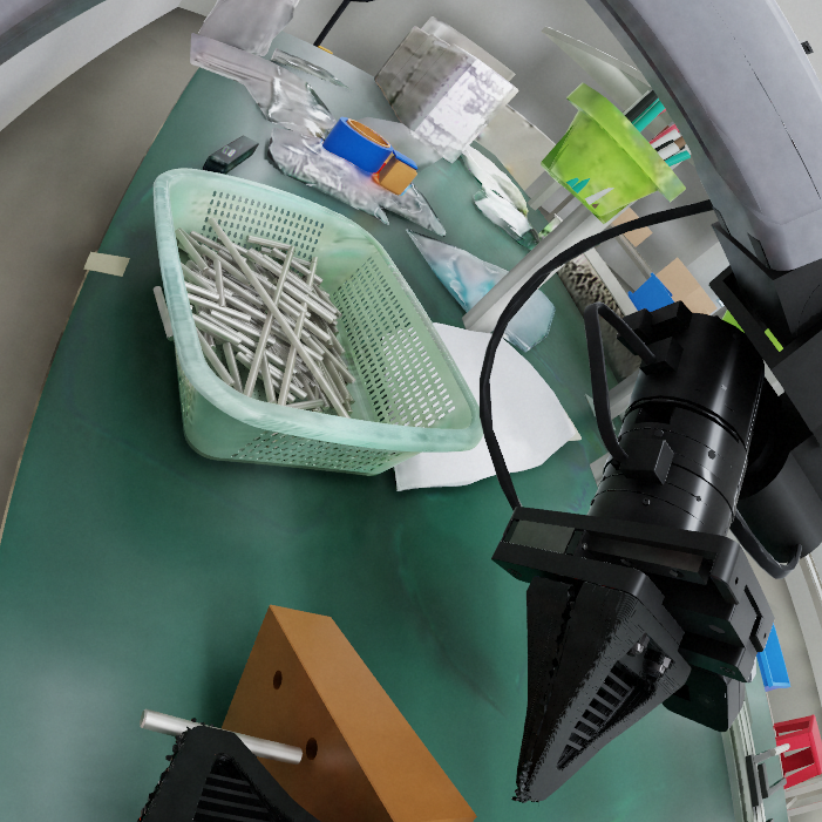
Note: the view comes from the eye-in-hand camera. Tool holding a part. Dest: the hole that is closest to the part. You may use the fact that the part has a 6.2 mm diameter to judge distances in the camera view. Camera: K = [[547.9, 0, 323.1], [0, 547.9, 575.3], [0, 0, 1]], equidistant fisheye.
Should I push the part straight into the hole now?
Not yet. Tilt the part's rear end 8 degrees toward the bottom of the picture, pivoting on its leading end. Shift the part 2.8 mm toward the top of the picture and 1.9 mm to the near side. Then guide it straight in.
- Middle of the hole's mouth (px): (311, 748)
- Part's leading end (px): (298, 756)
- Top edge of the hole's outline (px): (312, 737)
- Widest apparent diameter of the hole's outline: 23 px
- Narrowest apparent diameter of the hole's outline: 11 px
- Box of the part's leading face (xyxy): [294, 747, 303, 765]
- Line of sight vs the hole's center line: 61 degrees
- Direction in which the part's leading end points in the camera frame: [0.84, 0.33, 0.43]
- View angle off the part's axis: 61 degrees

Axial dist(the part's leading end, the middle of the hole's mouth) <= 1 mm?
No
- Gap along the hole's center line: 3.7 mm
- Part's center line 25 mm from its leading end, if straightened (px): (229, 751)
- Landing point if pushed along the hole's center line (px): (308, 756)
